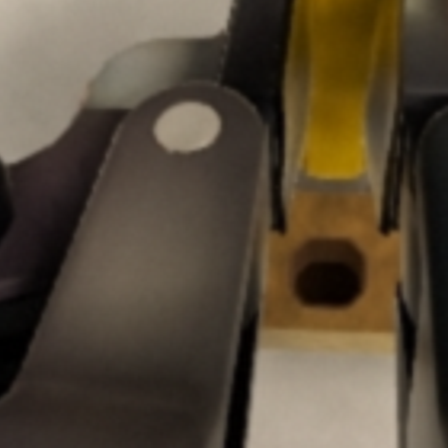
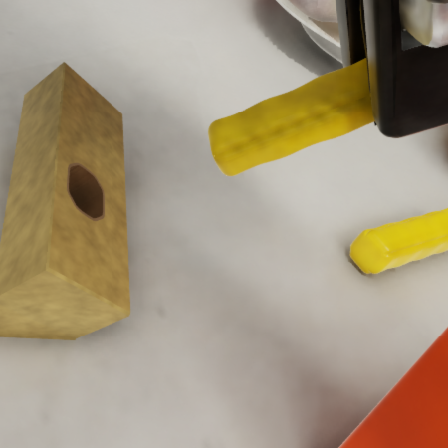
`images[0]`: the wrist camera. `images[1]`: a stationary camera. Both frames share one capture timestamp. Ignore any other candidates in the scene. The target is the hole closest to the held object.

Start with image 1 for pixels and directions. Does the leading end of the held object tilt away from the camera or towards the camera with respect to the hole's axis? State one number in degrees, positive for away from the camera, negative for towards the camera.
-11
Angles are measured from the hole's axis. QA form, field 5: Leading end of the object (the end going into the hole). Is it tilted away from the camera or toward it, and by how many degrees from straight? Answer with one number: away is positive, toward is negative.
-11°
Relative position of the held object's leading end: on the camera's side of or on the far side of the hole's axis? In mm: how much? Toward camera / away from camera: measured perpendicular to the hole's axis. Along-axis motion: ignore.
far side, 9.9 mm
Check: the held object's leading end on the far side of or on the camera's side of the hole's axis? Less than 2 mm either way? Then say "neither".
far side
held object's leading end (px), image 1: (334, 156)
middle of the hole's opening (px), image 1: (328, 271)
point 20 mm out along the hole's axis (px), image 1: (330, 237)
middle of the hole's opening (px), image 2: (86, 191)
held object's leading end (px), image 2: (214, 152)
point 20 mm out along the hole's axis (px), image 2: (151, 150)
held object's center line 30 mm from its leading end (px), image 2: (356, 95)
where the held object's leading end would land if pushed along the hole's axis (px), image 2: (113, 210)
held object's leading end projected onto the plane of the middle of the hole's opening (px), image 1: (330, 218)
